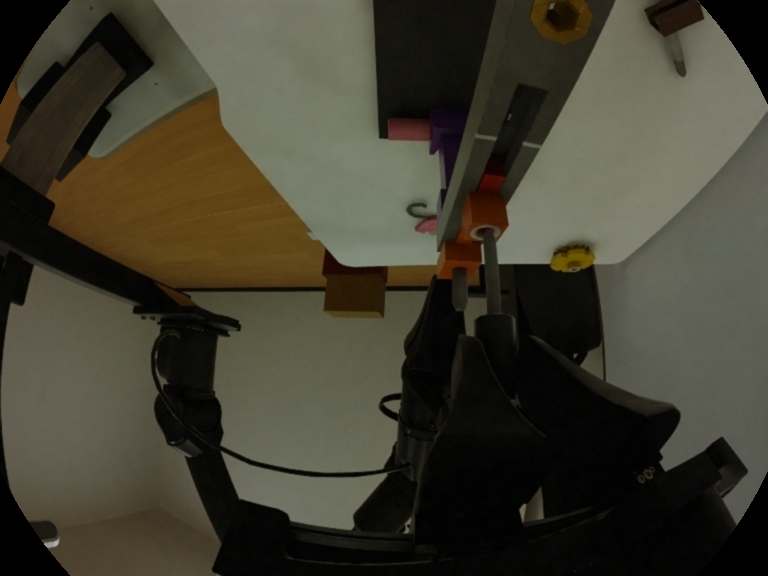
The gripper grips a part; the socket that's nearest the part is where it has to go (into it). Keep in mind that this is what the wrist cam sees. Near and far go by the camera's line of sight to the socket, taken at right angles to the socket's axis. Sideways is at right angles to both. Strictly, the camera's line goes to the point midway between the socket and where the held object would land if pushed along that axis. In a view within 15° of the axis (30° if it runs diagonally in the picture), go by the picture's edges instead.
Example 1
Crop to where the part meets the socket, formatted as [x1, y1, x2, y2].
[420, 190, 540, 310]
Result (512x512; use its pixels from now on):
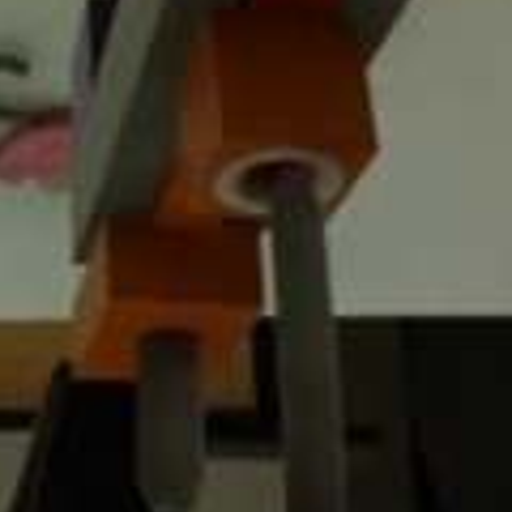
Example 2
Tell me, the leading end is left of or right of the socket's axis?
right
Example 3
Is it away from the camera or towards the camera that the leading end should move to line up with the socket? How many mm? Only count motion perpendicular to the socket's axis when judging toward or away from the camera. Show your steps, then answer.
Leading end at (291, 169), socket at (279, 183)
Gap along the axis ≈ 2.1 mm
Pushed straight in, it lands at (289, 152)
Its miss has a component of 29.9 px towards the camera
Scale that way ≈ 4.37 px/mm
Offset = 29.9 / 4.37 = 6.8 mm
=> away, 6.8 mm
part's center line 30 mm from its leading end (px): (312, 441)
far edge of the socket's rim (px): (282, 204)
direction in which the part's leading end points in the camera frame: [0.05, -0.96, 0.29]
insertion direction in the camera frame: [0.05, -0.95, 0.30]
